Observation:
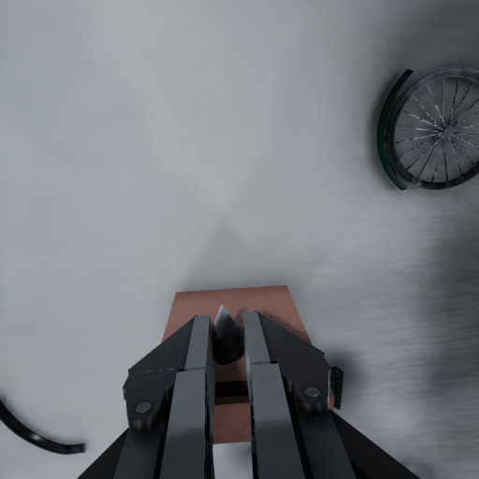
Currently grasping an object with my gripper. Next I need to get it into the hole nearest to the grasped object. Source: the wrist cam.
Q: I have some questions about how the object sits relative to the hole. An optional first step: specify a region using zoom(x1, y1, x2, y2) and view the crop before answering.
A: zoom(160, 260, 320, 420)
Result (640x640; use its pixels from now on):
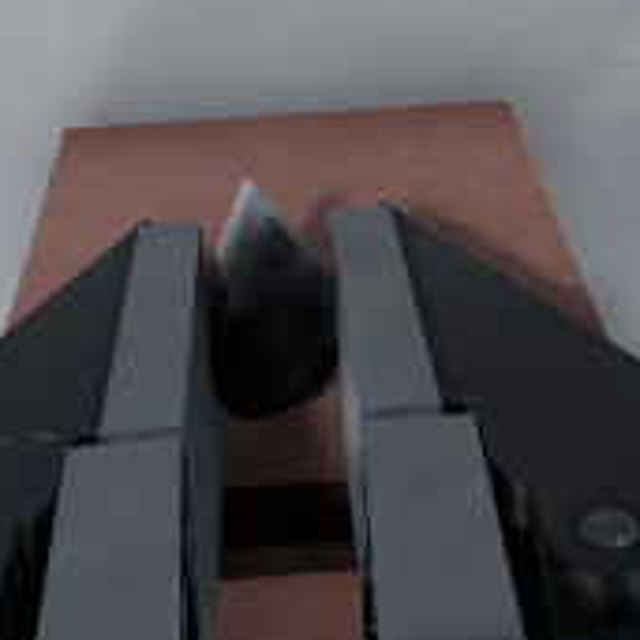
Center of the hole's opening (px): (278, 514)
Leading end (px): (272, 395)
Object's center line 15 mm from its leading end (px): (267, 276)
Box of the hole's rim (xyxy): [190, 478, 367, 553]
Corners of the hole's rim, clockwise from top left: (193, 490), (361, 478), (367, 540), (190, 553)
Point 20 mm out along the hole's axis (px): (265, 339)
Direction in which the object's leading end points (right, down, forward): [0.02, 0.92, 0.39]
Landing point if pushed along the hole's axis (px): (276, 449)
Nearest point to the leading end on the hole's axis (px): (274, 458)
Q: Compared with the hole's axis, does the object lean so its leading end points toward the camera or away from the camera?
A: Away
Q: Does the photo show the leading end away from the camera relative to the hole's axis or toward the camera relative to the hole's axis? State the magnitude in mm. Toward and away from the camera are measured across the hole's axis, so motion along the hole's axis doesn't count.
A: 9 mm away
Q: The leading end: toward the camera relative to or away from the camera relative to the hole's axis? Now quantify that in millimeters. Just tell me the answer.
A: 9 mm away
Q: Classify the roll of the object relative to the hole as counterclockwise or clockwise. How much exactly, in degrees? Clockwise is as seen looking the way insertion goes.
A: 18° counterclockwise
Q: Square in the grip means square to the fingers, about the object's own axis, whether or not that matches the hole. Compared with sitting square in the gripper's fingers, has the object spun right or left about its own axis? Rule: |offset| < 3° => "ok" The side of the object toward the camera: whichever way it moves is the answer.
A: Right
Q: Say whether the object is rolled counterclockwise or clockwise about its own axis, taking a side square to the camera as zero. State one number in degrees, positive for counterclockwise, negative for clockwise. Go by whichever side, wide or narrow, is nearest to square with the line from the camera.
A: 17
